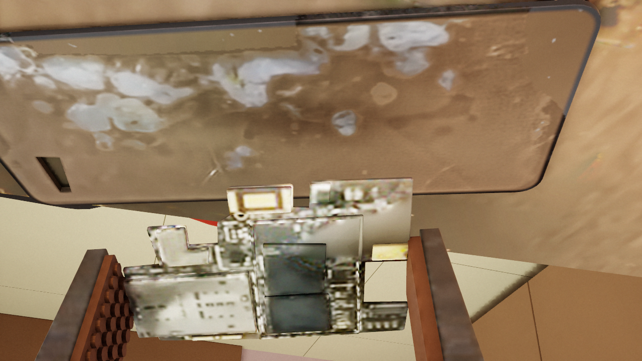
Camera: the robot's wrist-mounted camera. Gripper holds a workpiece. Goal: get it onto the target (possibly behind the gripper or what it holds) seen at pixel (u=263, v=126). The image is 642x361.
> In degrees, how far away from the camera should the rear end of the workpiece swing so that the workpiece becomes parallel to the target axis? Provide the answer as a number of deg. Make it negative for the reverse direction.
19
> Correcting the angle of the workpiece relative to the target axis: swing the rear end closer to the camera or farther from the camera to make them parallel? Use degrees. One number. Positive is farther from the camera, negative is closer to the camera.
19
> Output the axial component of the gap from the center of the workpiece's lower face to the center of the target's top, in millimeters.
41.5 mm
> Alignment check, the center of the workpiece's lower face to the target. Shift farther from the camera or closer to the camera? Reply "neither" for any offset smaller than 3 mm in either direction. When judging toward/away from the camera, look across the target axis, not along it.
neither
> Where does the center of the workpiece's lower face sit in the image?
[266, 265]
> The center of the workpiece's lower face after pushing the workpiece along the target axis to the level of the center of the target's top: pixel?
[277, 129]
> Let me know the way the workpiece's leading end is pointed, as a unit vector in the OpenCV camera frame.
[-0.01, -0.59, 0.81]
